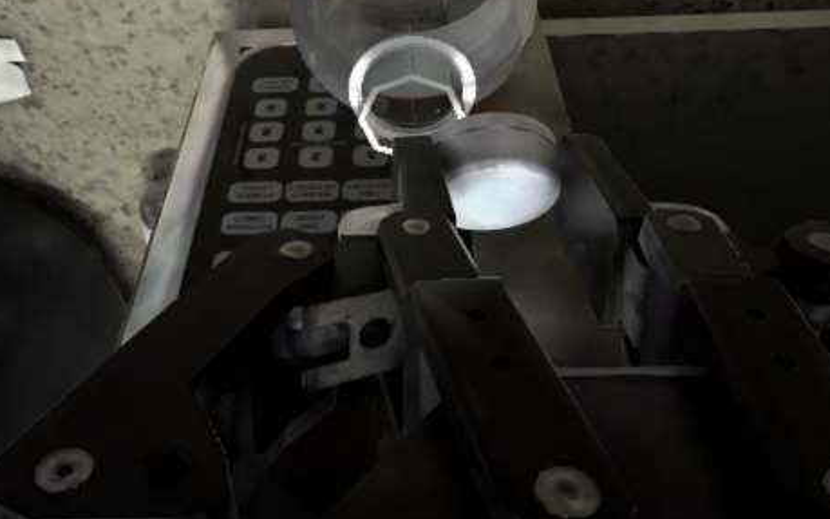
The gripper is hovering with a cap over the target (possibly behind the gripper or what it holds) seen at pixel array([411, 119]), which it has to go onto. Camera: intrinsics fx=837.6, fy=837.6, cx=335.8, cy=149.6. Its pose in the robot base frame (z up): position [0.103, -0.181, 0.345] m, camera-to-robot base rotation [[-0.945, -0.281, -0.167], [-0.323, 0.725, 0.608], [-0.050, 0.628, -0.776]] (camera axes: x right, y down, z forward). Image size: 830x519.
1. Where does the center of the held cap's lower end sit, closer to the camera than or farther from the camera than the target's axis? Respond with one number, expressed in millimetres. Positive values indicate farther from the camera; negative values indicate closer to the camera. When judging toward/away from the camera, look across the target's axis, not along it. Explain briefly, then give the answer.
Leading end at (486, 151), target at (411, 119)
Gap along the axis ≈ 10.0 mm
Pushed straight on, it lands at (482, 122)
Its miss has a component of 9.5 px farther from the camera
Scale that way ≈ 3.7 px/mm
Offset = 9.5 / 3.7 = 2.6 mm
So: 2.6

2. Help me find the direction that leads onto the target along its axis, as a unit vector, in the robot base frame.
[0.00, 0.00, -1.00]

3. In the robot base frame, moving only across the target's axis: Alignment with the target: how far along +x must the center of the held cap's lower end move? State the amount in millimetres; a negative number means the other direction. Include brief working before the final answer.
Move right ≈ -15.0 mm, along [-0.89, -0.46, 0.00]
Move farther from the camera ≈ -2.6 mm, along [-0.46, 0.89, 0.00]
x: -15.0 × -0.89 + -2.6 × -0.46 = 14.5 mm
So: 14.5

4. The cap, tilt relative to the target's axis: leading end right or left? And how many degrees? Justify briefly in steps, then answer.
Leading end at (486, 151)
10 mm back along its center line: (492, 192)
If it were straight, that would be at (491, 183)
The difference has a component of 1.3 px right
At about 5.12 px/mm, that's 1.3 / 5.12 = 0.3 mm
Its tail end leans asin(0.3 / 10) = 2° that way, so its leading end points left
So: Left, 2°

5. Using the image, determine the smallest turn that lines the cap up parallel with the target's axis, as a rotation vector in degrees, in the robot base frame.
[15, 9, 0]

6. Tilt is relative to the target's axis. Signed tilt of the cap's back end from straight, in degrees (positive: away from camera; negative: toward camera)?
+17°

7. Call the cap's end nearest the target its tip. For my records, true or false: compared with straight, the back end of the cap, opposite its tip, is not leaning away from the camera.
False
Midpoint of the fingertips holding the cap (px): (489, 179)
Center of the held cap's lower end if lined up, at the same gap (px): (412, 147)
